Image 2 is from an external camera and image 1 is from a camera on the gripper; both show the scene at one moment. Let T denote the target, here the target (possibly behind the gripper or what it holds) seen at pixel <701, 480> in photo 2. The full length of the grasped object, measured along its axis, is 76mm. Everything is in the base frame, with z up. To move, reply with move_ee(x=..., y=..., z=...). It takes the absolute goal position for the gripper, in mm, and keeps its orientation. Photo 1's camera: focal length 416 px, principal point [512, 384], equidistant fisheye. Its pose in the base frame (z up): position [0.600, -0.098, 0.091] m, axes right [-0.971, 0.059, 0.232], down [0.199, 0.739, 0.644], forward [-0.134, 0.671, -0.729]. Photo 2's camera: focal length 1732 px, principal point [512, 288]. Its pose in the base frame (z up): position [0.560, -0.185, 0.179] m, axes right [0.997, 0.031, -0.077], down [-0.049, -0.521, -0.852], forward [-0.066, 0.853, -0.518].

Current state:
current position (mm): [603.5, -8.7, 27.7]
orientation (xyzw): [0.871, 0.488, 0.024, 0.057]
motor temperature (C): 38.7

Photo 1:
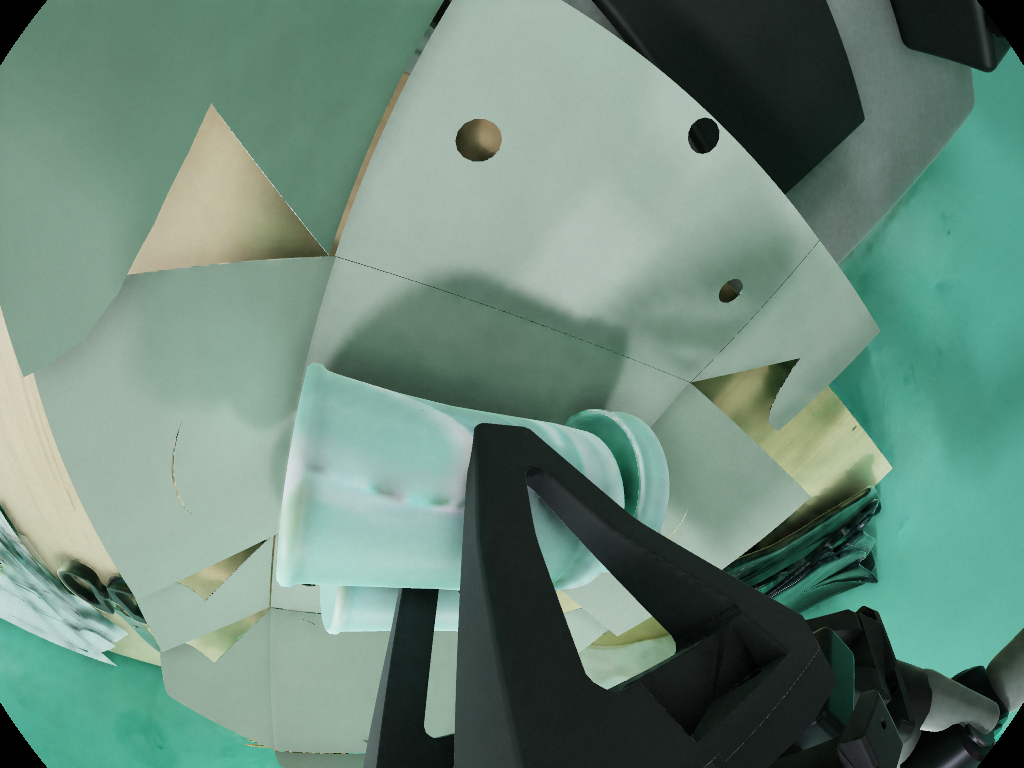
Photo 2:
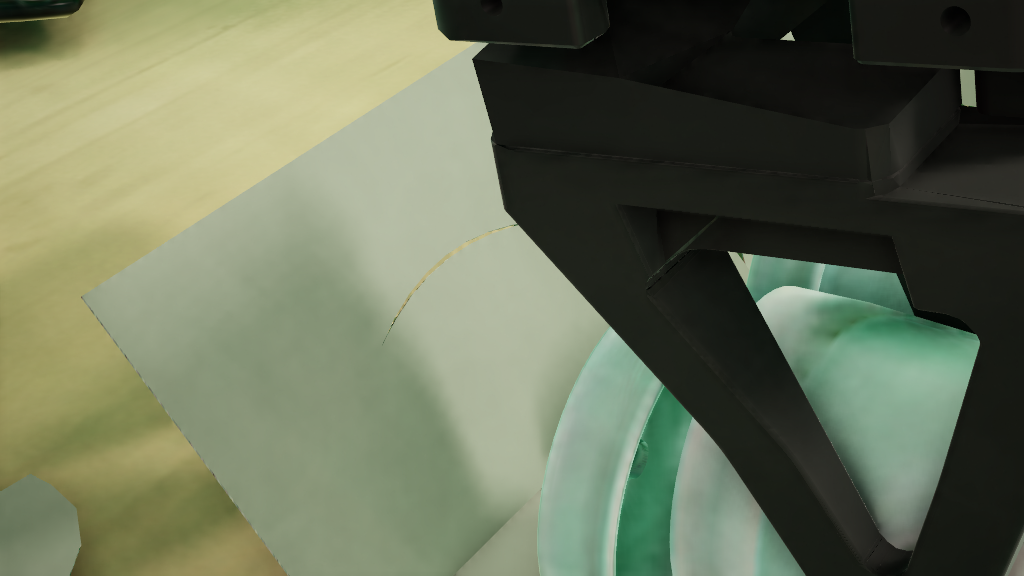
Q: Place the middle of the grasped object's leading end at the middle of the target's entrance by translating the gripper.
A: move_ee(x=596.7, y=-6.4, z=21.1)
